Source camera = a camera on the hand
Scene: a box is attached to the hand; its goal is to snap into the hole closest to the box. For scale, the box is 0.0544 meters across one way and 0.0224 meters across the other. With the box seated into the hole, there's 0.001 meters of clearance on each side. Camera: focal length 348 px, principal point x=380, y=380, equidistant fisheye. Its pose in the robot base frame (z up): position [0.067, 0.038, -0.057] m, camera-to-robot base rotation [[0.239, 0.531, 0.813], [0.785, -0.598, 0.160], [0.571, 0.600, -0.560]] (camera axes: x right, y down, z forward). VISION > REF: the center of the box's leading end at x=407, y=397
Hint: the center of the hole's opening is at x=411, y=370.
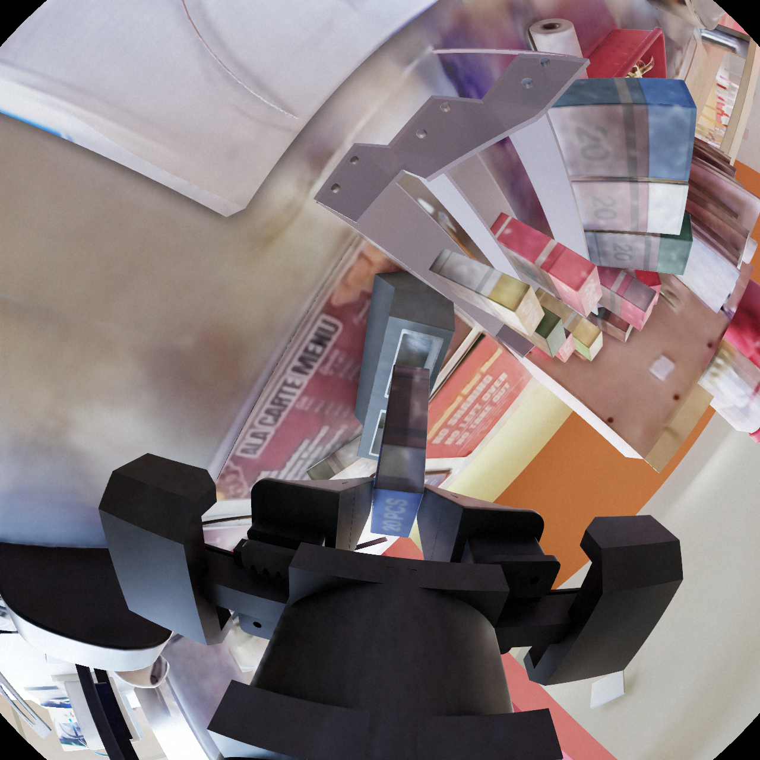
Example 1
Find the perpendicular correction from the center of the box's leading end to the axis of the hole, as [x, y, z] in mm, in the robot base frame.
[-7.9, 3.7, 0.2]

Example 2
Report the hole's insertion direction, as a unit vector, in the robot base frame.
[0.28, 0.63, -0.73]

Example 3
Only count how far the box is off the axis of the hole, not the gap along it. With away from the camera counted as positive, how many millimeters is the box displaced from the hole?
8.7 mm

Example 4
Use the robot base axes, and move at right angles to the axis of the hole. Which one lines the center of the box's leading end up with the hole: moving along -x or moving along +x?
-x

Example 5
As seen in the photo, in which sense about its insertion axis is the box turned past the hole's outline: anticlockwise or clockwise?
anticlockwise

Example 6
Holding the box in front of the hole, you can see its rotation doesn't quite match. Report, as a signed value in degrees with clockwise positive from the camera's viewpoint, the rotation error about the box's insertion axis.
-7 degrees

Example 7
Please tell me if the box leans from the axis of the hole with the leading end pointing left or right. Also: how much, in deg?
Left, 1 degree

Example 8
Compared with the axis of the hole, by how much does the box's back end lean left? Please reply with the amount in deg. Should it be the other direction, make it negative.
-1
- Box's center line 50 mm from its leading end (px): x=400, y=460
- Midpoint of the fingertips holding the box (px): x=398, y=487
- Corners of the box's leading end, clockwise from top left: x=393, y=363, x=430, y=368, x=418, y=426, x=387, y=422
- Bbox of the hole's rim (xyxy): [386, 332, 440, 402]
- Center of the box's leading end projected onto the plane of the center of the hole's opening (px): x=409, y=379
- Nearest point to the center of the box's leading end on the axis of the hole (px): x=409, y=388
